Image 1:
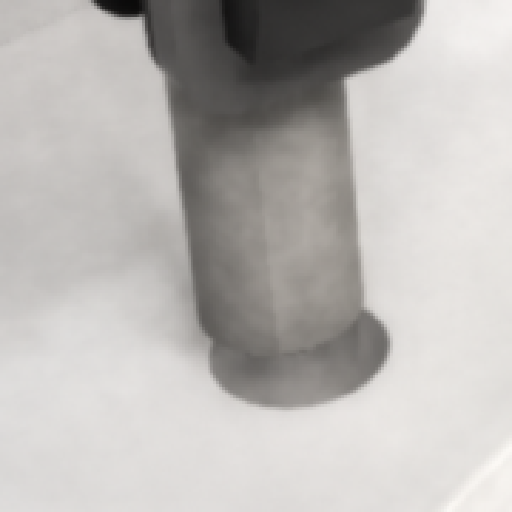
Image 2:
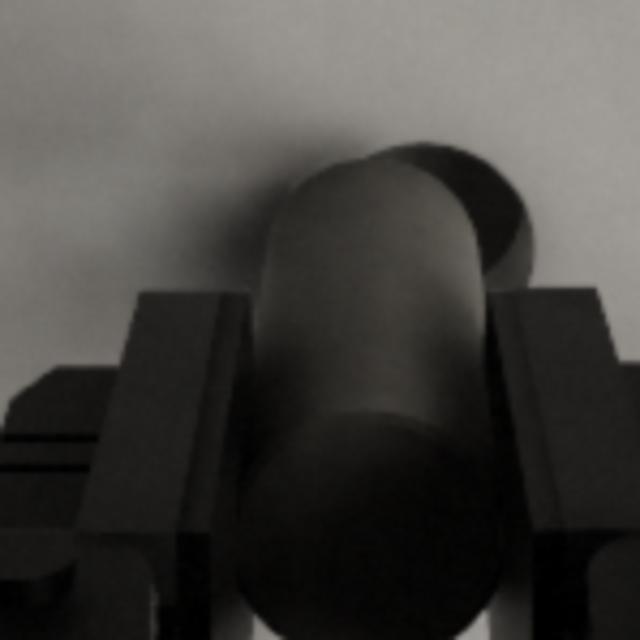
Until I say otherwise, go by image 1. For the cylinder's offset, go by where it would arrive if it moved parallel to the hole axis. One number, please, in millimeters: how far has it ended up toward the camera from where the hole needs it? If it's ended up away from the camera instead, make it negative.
-3.6 mm

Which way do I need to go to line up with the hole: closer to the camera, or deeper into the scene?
Closer to the camera.

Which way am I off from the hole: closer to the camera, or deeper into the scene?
Deeper into the scene.

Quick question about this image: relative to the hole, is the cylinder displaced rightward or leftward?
It's displaced leftward.

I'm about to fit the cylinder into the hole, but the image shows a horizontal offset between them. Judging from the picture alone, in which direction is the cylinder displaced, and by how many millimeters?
Left, 1.3 mm.

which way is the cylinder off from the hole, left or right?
left
